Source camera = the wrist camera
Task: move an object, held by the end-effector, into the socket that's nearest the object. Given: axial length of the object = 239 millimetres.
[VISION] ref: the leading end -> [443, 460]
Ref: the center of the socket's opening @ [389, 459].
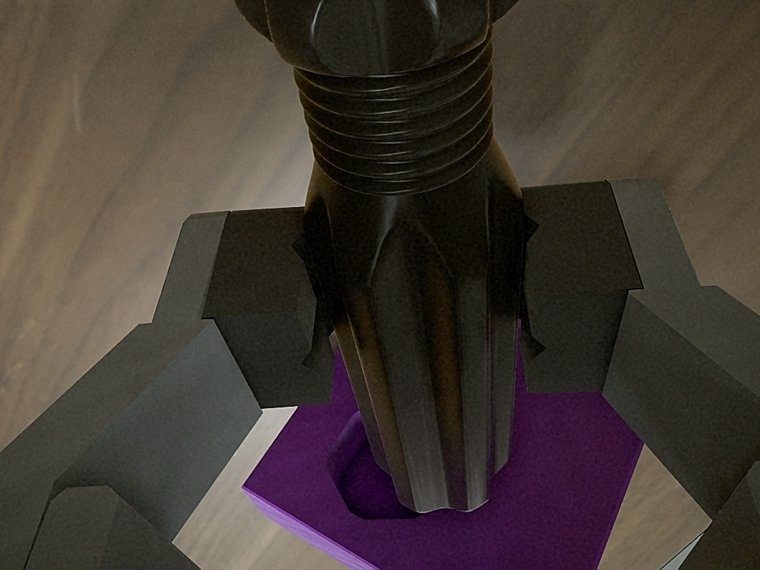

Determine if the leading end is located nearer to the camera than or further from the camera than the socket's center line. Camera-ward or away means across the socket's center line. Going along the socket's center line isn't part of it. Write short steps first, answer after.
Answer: Leading end at [443, 460], socket at [389, 459]
Gap along the axis ≈ 6.6 mm
Pushed straight in, it lands at [444, 474]
Its miss has a component of 24.9 px nearer to the camera
Scale that way ≈ 5.29 px/mm
Offset = 24.9 / 5.29 = 4.7 mm
Final answer: Nearer

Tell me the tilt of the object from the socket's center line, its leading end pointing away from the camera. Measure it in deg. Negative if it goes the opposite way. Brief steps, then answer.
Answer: If it were straight, the object would be seen about 22° from end-on
It's seen about 25° from end-on
Its back end leans 25 - 22 = 3° further from the camera, so its leading end points nearer to the camera
Final answer: -3

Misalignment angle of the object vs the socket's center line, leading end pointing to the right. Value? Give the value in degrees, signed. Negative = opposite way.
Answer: 0

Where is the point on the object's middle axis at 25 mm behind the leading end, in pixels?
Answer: [433, 383]

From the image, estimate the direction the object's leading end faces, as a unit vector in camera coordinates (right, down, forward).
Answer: [0.13, 0.65, 0.75]

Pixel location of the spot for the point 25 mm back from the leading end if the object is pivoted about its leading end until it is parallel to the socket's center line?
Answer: [436, 392]

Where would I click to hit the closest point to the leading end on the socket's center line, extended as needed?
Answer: [385, 444]
